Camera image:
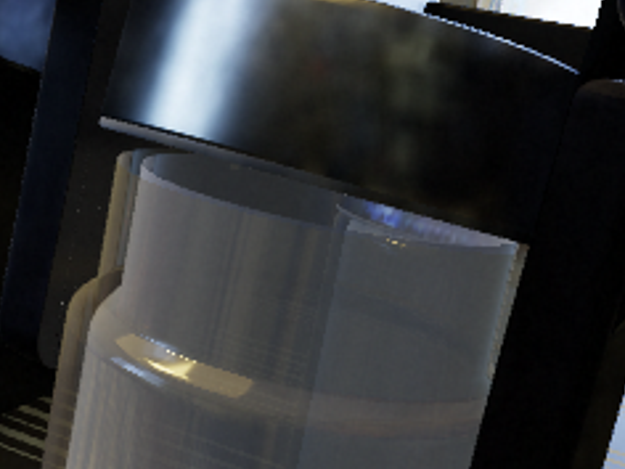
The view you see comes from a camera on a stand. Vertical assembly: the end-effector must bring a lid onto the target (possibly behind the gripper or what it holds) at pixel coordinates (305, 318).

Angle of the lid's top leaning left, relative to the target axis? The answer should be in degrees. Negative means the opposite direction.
-4
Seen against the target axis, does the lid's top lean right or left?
Right
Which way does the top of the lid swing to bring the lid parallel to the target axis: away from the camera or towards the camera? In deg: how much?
8° towards
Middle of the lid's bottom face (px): (335,191)
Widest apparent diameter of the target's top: 458 px
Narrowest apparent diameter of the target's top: 124 px
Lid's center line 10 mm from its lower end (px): (364,86)
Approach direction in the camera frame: [-0.19, 0.97, 0.15]
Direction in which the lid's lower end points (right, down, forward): [-0.27, 0.96, 0.02]
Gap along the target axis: 12.2 mm
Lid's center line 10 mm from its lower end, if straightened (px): (357,83)
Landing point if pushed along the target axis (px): (309,319)
